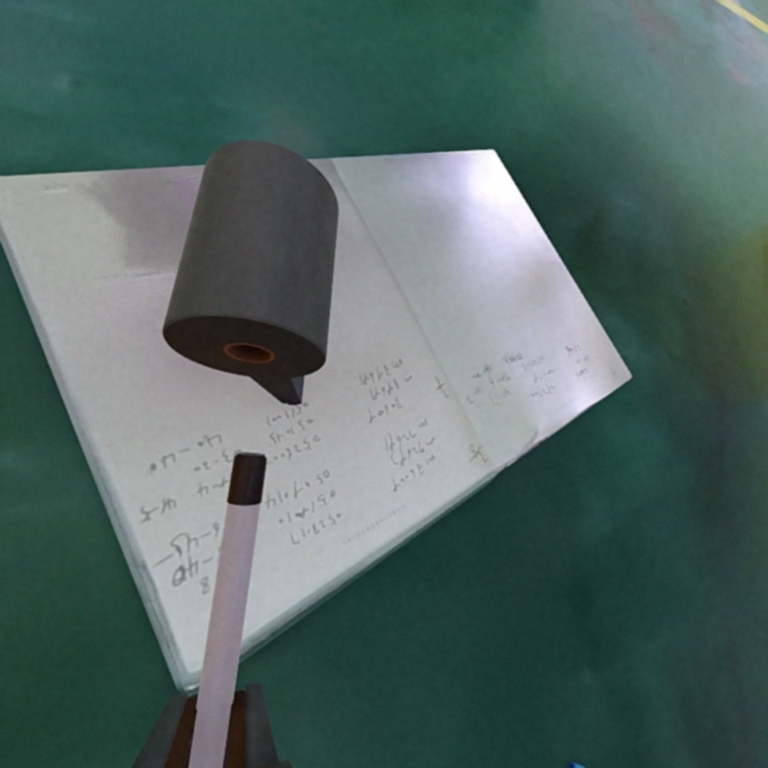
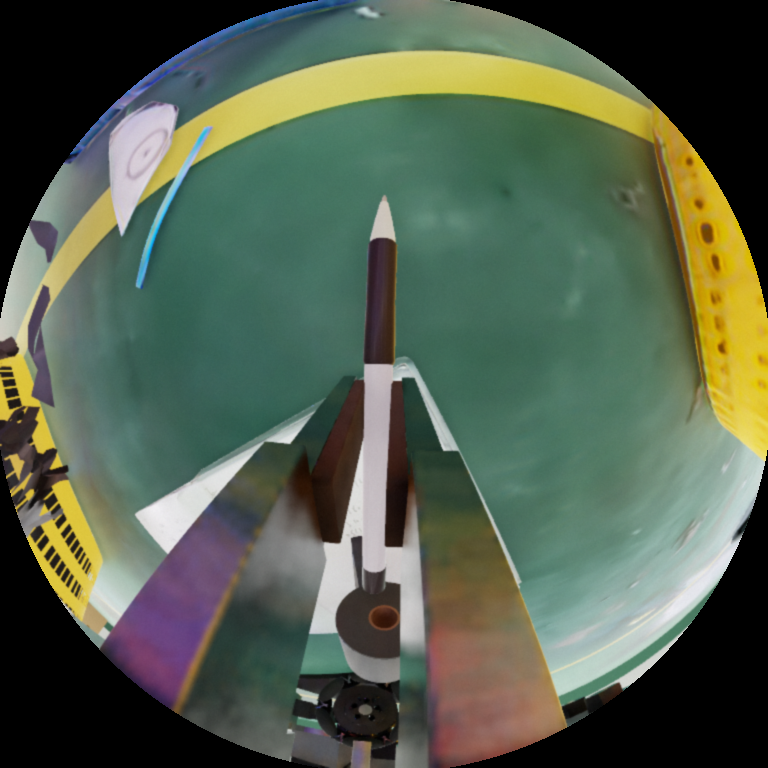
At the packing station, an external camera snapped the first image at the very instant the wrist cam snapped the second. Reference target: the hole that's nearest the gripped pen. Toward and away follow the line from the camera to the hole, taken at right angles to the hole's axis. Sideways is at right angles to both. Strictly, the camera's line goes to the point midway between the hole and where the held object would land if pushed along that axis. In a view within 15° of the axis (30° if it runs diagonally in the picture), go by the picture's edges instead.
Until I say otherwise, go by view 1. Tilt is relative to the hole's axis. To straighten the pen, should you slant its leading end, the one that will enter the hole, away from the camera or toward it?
away

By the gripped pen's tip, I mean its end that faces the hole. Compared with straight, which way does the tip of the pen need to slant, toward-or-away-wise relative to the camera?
Away from the camera

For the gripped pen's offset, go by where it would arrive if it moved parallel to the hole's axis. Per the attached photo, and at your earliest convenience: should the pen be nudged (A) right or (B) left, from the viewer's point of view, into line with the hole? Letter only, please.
B

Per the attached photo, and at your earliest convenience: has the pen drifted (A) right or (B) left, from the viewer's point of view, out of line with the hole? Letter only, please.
A

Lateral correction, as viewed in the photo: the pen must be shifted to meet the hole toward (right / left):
Left
